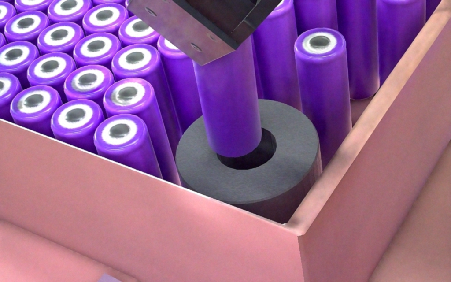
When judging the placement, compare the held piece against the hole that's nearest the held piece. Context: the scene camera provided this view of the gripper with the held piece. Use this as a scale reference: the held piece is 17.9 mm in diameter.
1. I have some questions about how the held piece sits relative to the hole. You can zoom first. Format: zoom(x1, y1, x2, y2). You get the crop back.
zoom(120, 40, 340, 260)
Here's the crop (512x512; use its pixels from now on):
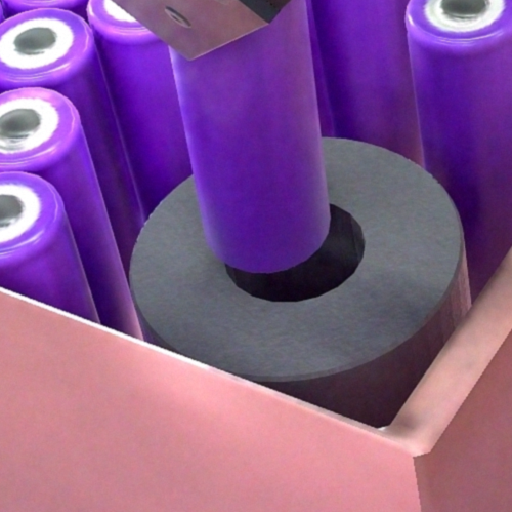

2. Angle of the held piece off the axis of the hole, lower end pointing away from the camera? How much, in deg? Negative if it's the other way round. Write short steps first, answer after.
Lower end at (267, 227)
30 mm back along its center line: (245, 80)
If it were straight, that would be at (233, 66)
The difference has a component of 15.1 px nearer to the camera
At about 4.87 px/mm, that's 15.1 / 4.87 = 3.1 mm
Its rear end leans asin(3.1 / 30) = 6° that way, so its lower end points further from the camera
=> 6

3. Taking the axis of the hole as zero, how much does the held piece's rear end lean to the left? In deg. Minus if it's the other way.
-2

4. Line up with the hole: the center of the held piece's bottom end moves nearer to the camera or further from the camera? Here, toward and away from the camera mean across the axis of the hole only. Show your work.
Lower end at (267, 227), hole at (294, 249)
Gap along the axis ≈ 6.3 mm
Pushed straight in, it lands at (274, 258)
Its miss has a component of 4.4 px nearer to the camera
Scale that way ≈ 4.89 px/mm
Offset = 4.4 / 4.89 = 0.9 mm
=> Further

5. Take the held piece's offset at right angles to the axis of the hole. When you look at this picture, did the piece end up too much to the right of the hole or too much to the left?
left

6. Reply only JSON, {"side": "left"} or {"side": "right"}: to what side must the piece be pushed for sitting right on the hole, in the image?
{"side": "right"}

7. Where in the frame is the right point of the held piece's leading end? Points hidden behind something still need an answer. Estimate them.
(330, 216)

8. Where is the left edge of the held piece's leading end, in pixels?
(204, 238)

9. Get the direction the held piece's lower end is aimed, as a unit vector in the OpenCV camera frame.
[0.11, 0.63, 0.77]

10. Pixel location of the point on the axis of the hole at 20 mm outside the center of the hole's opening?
(274, 148)

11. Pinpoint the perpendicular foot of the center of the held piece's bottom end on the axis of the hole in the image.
(288, 218)

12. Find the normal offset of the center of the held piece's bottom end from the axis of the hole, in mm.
3.2 mm
